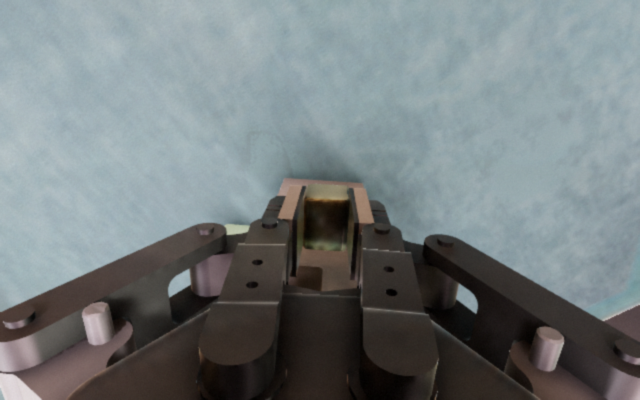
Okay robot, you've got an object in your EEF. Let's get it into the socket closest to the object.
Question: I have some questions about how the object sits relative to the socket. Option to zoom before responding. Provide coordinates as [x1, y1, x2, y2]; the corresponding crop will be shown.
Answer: [250, 170, 410, 330]
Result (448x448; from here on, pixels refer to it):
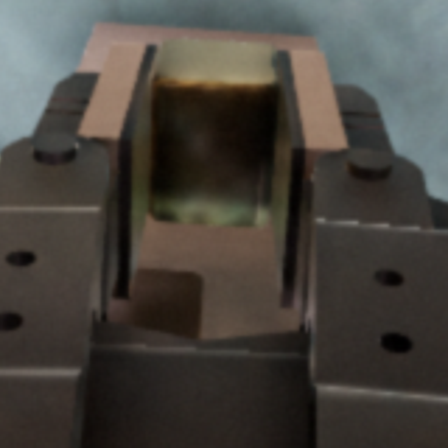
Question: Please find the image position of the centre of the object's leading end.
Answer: (210, 198)
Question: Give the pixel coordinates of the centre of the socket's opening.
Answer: (134, 303)
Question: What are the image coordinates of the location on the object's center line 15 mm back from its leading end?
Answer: (215, 109)
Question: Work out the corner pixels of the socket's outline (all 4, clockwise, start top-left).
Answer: (76, 263), (204, 272), (200, 348), (56, 338)
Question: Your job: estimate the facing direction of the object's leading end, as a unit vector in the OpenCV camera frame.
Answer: [-0.04, 0.92, 0.38]
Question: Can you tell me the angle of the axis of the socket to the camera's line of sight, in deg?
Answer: 57
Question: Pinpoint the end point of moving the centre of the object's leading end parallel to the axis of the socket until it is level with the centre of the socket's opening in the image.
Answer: (203, 293)
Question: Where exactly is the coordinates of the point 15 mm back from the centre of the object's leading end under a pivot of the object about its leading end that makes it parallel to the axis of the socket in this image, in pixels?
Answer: (216, 108)
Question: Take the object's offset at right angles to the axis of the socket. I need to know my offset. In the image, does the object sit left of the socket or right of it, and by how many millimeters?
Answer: Right of it, 11 mm
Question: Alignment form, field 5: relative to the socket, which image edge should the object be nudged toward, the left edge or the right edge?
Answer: Left edge
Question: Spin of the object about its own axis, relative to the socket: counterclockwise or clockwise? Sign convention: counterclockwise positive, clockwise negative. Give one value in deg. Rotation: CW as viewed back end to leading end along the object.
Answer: -1
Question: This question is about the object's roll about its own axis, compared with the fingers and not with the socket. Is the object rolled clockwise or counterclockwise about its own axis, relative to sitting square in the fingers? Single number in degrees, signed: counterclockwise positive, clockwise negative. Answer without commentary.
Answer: -1
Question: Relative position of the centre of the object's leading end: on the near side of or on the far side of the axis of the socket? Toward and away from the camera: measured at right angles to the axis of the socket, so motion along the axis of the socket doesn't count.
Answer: far side
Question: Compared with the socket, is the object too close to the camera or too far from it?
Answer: Too far
